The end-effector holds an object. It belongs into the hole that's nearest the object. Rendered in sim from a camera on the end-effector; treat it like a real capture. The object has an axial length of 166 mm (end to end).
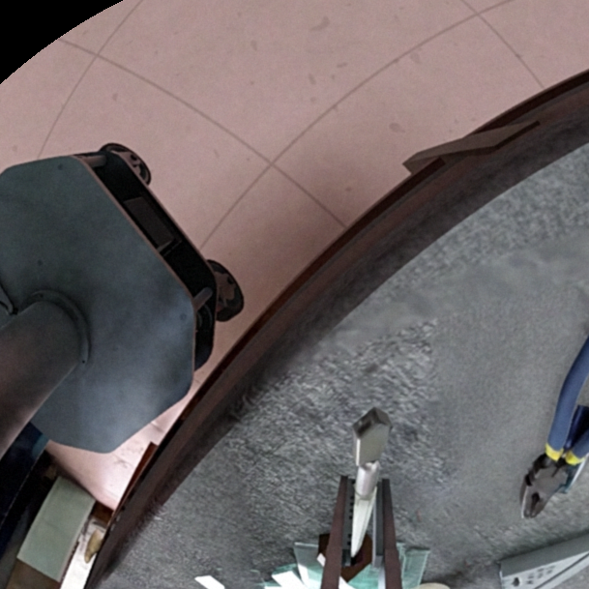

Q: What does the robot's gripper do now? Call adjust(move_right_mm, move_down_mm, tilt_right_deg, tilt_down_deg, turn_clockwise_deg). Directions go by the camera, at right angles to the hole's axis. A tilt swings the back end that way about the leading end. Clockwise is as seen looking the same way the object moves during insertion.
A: adjust(1.4, 2.1, 5, 9, 0)

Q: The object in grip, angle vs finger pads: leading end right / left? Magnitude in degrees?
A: left, 1 degree

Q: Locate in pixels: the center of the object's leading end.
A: (351, 552)

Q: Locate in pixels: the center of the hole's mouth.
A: (353, 555)

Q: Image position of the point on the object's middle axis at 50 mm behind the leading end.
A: (356, 531)

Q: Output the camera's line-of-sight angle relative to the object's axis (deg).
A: 16 degrees

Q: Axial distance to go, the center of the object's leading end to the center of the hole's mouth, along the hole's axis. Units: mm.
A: Unclear from nearly end-on: probably 0 to 8 mm. A side view would settle it.

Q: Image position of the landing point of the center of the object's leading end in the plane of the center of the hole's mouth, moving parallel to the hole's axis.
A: (351, 552)
